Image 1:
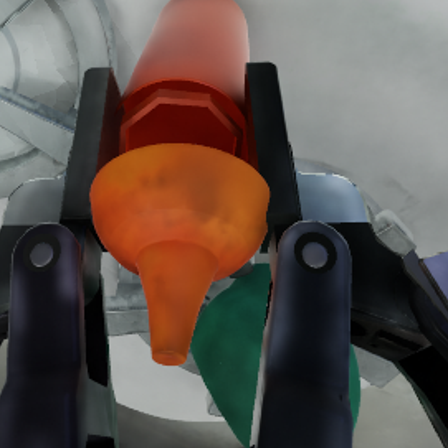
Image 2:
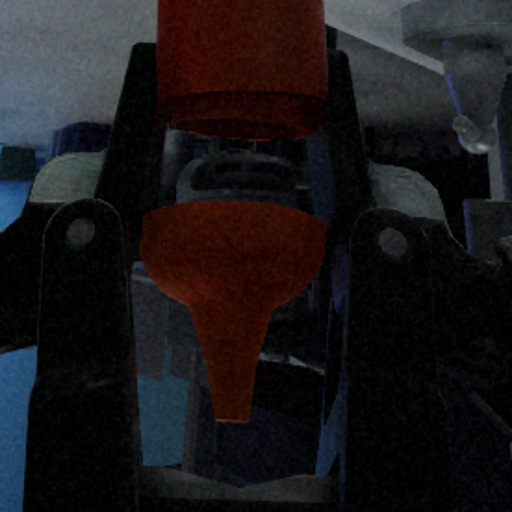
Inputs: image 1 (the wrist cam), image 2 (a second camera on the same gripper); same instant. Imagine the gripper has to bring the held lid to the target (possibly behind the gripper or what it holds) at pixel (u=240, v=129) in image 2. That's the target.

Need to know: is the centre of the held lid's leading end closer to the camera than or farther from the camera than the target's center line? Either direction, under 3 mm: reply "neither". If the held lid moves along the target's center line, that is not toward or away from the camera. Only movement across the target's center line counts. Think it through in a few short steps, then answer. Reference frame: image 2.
Image 2: leading end at [232, 228], target at [240, 129]
Image 1: leading end at [180, 203], target at [179, 153]
Let g be the gap along the axis, d the offset away from image 2's camera, and s the offset to the right in image 2
s ≈ -0.6 mm
In image 2 it looks 17.8 mm out along the axis: 0.99 g + 0.14 d = 17.8
In image 1 it looks 9.7 mm out along the axis: 0.53 g - 0.84 d + 0.12 s = 9.7
Solving: g = 18.0 mm, d = -0.3 mm
Answer: neither

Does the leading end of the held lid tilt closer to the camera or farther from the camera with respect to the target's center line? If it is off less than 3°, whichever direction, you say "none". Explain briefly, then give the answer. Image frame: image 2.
If it were straight, the held lid would be seen about 90° from end-on
It's seen about 74° from end-on
Its back end leans 90 - 74 = 16° closer to the camera, so its leading end points farther from the camera
Answer: farther

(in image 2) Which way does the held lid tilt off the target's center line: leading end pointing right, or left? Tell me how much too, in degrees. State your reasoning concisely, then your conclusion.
Leading end at [232, 228]
20 mm back along its center line: [226, 353]
If it were straight, that would be at [225, 352]
The difference has a component of 1.2 px right
At about 5.92 px/mm, that's 1.2 / 5.92 = 0.2 mm
Its back end leans asin(0.2 / 20) = 1° that way, so its leading end points left
Answer: left, 1°
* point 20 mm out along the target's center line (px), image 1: [176, 208]
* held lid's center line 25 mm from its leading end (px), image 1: [178, 332]
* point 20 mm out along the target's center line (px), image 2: [234, 240]
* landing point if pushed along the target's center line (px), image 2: [237, 129]
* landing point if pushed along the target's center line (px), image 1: [182, 154]

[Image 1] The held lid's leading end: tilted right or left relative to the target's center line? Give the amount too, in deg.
left, 1°
